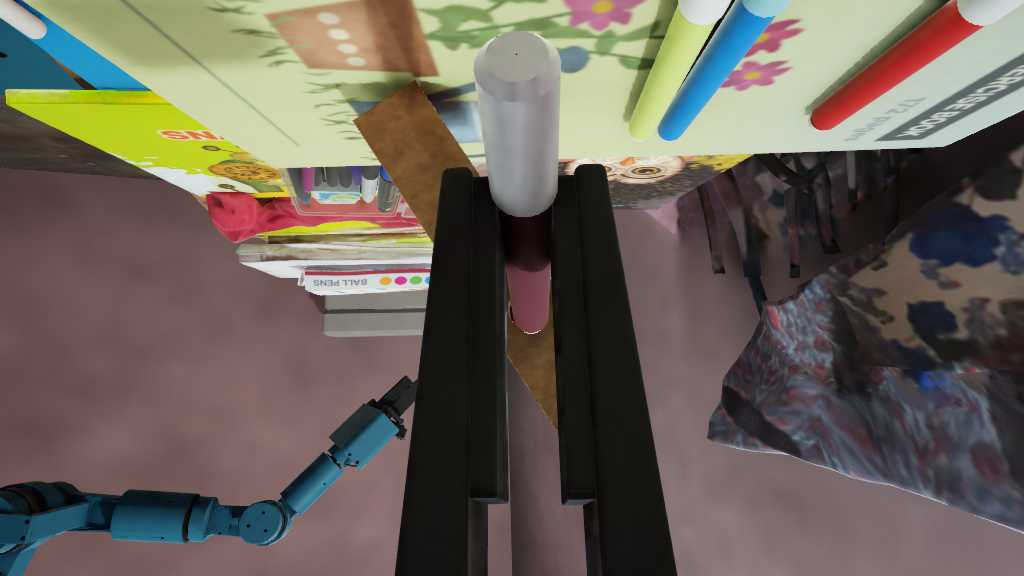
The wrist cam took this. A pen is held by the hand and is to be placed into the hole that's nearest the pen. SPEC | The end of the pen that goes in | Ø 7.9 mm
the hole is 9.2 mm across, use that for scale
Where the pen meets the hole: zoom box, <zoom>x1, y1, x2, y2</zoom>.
<zoom>470, 260, 590, 380</zoom>
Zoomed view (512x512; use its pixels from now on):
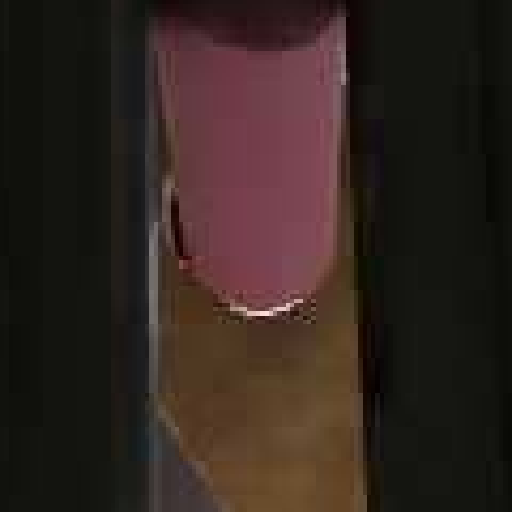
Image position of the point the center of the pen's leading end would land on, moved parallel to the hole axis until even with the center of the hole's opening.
x=261, y=267
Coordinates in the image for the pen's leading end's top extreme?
x=261, y=210
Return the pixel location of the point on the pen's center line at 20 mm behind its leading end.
x=255, y=144
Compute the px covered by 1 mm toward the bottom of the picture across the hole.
17.8
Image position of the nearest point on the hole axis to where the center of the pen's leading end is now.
x=242, y=205
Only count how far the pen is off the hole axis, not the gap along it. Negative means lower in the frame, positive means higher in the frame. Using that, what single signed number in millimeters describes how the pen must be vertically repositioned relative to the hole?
+3.3 mm
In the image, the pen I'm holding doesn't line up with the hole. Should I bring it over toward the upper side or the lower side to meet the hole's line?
upper
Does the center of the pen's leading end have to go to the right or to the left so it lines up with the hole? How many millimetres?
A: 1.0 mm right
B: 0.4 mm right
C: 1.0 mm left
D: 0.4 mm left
C
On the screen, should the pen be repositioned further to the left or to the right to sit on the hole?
It should be repositioned further to the left.
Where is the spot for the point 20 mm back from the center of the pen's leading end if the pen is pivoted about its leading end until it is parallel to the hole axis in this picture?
x=262, y=252
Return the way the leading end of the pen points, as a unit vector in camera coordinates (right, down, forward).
[0.05, 0.35, 0.94]
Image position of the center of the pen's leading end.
x=261, y=265
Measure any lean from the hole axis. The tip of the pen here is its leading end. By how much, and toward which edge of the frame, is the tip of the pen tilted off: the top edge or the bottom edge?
15° toward the bottom edge
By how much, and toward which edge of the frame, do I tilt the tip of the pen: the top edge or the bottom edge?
15° toward the top edge
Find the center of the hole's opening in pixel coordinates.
x=243, y=207
